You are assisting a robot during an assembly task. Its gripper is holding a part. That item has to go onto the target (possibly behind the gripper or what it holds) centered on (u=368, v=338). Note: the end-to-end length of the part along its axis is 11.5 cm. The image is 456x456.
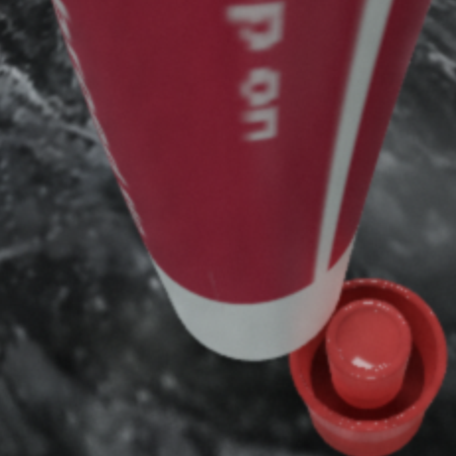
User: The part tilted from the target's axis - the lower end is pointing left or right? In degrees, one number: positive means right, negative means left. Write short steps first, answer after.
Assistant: Lower end at (256, 274)
30 mm back along its center line: (246, 111)
If it were straight, that would be at (208, 73)
The difference has a component of 37.9 px right
At about 16.3 px/mm, that's 37.9 / 16.3 = 2.3 mm
Its back end leans asin(2.3 / 30) = 4° that way, so its lower end points left
=> -4
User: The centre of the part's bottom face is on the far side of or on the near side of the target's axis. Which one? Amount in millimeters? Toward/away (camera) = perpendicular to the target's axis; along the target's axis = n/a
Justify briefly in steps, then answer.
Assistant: Lower end at (256, 274), target at (368, 338)
Gap along the axis ≈ 12.1 mm
Pushed straight on, it lands at (269, 319)
Its miss has a component of 34.0 px to the far side
Scale that way ≈ 8.65 px/mm
Offset = 34.0 / 8.65 = 3.9 mm
=> far side, 3.9 mm
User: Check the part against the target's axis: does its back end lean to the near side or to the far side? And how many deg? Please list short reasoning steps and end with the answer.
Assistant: If it were straight, the part would be seen about 25° from end-on
It's seen about 19° from end-on
Its back end leans 25 - 19 = 6° to the near side, so its lower end points to the far side
=> near side, 6°
